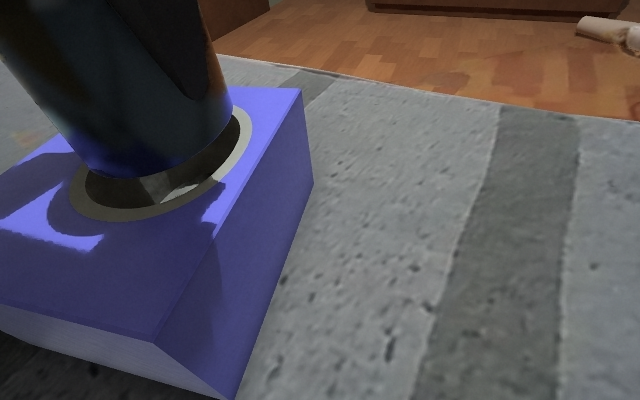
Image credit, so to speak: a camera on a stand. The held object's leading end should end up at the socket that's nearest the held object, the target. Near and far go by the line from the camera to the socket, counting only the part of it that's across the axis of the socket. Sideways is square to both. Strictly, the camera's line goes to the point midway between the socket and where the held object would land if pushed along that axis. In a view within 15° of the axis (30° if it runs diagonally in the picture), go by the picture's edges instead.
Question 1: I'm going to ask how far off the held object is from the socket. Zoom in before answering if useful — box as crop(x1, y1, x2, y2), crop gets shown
crop(0, 0, 380, 380)
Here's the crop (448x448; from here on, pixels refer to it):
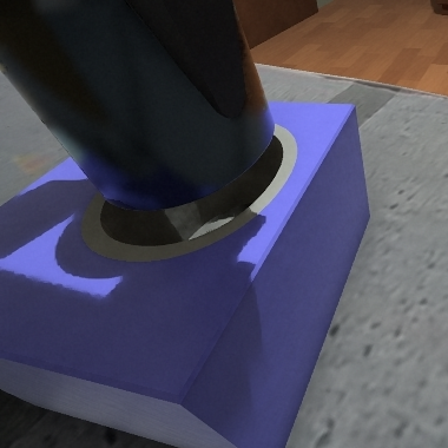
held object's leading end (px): (194, 149)
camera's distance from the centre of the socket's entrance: 8.7 cm
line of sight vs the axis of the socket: 60.3°
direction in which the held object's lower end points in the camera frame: [0.10, 0.69, 0.72]
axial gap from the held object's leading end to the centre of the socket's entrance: 6 mm
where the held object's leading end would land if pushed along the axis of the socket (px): (206, 172)
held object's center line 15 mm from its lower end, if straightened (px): (156, 75)
